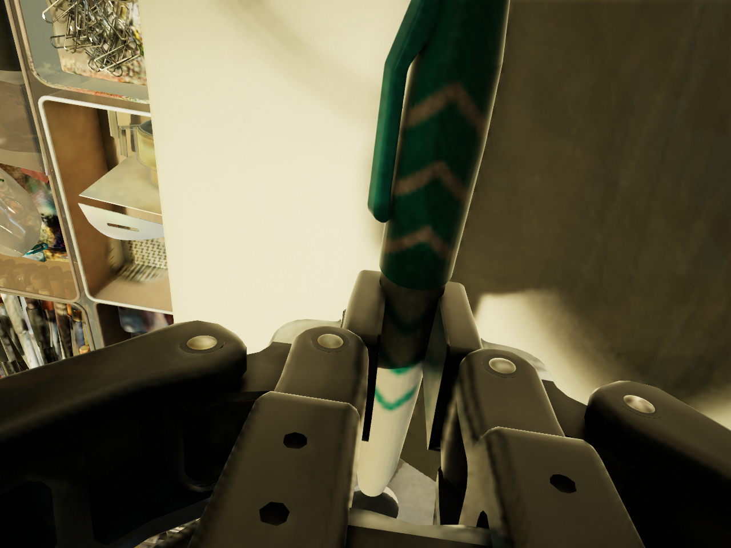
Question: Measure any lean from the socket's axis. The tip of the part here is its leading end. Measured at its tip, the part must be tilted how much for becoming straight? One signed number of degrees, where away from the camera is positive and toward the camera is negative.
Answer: -5°
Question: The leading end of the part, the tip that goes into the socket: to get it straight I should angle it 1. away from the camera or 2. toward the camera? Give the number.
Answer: 2
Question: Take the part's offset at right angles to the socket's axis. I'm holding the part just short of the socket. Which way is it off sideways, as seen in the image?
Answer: Right.
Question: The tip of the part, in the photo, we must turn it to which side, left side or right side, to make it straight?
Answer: right
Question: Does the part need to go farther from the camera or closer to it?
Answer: Closer to the camera, by 6.3 mm.
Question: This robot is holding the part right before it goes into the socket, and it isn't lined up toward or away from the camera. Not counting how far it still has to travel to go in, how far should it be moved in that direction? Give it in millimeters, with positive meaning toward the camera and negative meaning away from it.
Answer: +6.3 mm
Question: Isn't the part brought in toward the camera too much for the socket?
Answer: No
